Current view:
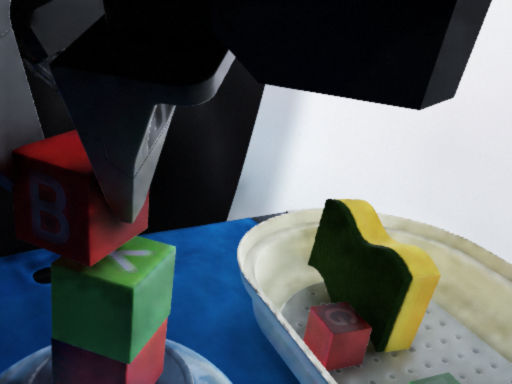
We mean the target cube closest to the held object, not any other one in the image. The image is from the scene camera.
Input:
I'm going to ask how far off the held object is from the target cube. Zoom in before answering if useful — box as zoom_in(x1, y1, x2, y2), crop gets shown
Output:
zoom_in(0, 50, 310, 360)
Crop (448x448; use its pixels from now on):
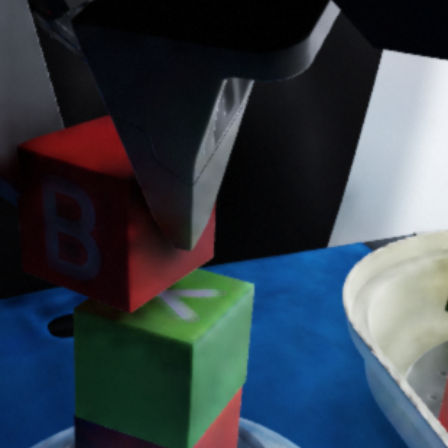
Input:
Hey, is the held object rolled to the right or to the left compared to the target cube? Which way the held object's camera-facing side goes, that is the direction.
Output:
Left
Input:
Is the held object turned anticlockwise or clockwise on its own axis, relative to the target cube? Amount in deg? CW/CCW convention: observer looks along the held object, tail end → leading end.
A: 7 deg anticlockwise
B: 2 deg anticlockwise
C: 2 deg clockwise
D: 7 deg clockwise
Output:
D
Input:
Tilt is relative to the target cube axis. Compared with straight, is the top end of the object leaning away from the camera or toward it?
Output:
Toward
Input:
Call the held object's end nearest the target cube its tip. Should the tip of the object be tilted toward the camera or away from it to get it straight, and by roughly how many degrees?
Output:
Toward the camera, 2°
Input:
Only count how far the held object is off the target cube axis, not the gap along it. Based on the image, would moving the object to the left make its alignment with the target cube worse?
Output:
Yes
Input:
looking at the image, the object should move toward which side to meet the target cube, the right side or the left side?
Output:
the right side
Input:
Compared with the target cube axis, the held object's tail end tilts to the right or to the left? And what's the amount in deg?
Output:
Left, 1 deg
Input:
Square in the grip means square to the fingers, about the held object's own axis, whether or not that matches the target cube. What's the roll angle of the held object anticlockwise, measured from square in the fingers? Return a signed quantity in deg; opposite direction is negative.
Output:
-12
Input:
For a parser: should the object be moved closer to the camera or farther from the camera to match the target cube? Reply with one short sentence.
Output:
It should be moved closer to the camera.
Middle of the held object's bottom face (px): (122, 264)
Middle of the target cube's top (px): (169, 294)
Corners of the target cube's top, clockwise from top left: (71, 307), (149, 253), (256, 283), (194, 344)
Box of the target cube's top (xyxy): [71, 253, 256, 344]
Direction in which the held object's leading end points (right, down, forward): [-0.13, 0.90, 0.41]
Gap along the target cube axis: 4.7 mm
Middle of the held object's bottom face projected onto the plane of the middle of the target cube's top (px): (122, 282)
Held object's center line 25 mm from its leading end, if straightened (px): (124, 162)
